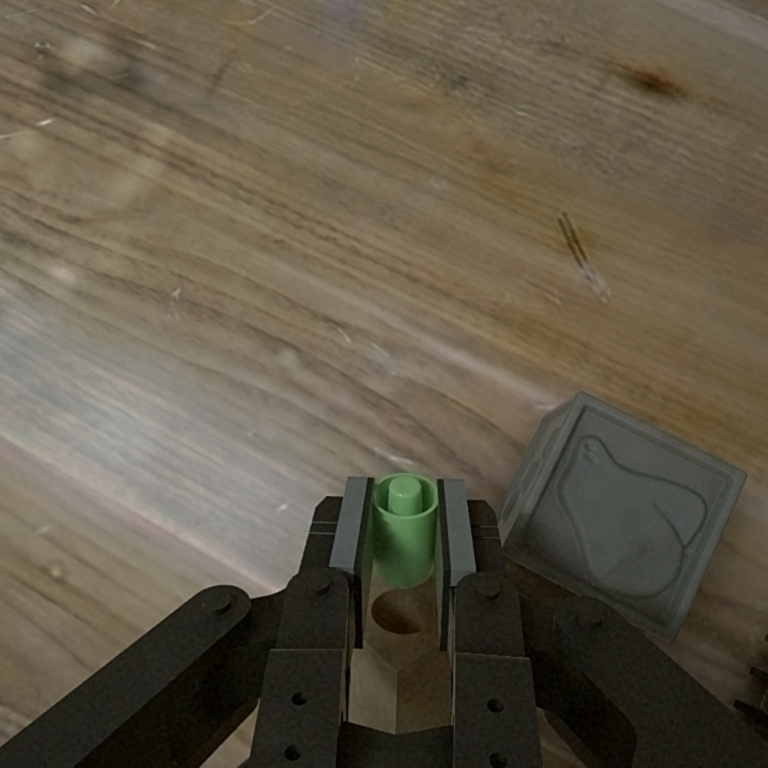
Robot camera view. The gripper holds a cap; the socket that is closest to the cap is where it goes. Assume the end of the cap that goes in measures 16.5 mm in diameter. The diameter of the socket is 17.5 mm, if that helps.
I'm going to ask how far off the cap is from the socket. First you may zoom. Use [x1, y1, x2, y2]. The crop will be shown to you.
[220, 440, 460, 680]
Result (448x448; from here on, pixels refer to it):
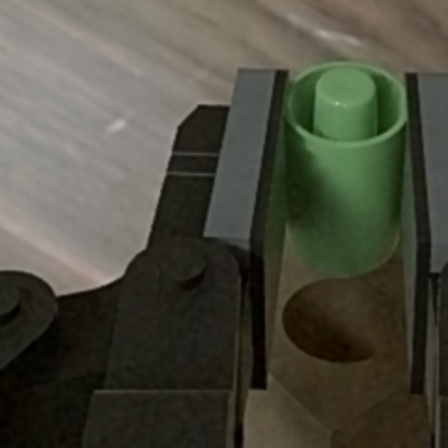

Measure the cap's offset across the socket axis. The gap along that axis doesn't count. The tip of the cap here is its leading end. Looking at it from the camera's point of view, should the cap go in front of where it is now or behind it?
behind

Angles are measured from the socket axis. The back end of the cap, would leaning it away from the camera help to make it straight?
Yes

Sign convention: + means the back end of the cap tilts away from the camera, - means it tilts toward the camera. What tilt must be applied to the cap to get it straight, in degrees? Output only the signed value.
+7.5

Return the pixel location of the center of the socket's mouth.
(341, 318)

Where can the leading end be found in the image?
(343, 233)

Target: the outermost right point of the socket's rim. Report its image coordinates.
(401, 321)

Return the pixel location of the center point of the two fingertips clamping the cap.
(345, 158)

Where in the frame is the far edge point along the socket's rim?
(343, 277)

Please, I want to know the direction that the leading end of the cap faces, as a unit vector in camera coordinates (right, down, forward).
[0.00, 0.85, 0.53]

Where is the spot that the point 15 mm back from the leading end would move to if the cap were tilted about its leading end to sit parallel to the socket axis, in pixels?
(346, 144)
